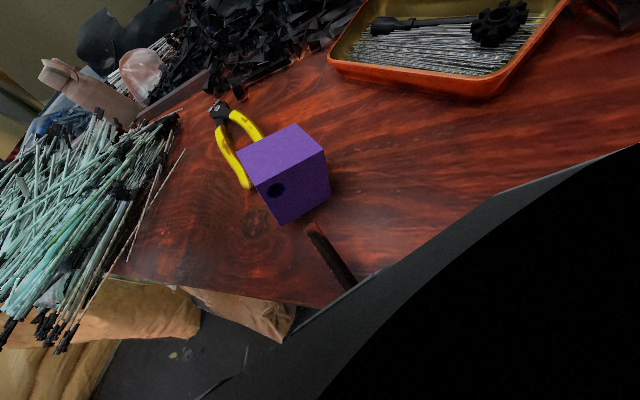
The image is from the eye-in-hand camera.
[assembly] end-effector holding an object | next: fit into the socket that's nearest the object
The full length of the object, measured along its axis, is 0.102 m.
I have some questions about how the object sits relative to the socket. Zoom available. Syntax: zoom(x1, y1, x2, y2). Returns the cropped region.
zoom(220, 180, 330, 290)
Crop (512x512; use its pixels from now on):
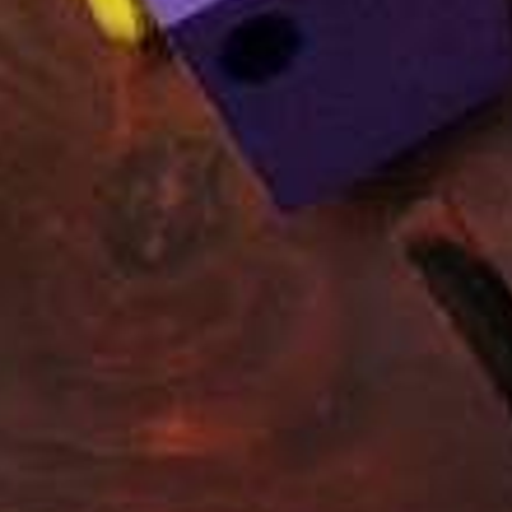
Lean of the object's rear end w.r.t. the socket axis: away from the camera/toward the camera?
Away
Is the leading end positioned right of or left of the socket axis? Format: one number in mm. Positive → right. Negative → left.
4.3
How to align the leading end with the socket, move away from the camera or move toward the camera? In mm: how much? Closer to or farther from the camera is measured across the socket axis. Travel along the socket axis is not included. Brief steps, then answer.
Leading end at (414, 211), socket at (260, 49)
Gap along the axis ≈ 27.7 mm
Pushed straight in, it lands at (311, 63)
Its miss has a component of 38.9 px away from the camera
Scale that way ≈ 5.42 px/mm
Offset = 38.9 / 5.42 = 7.2 mm
So: 7.2 mm toward
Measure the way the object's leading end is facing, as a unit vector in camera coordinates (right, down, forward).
[-0.57, -0.75, 0.34]
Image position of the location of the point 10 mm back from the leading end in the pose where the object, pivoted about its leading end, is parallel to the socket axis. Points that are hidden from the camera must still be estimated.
(459, 276)
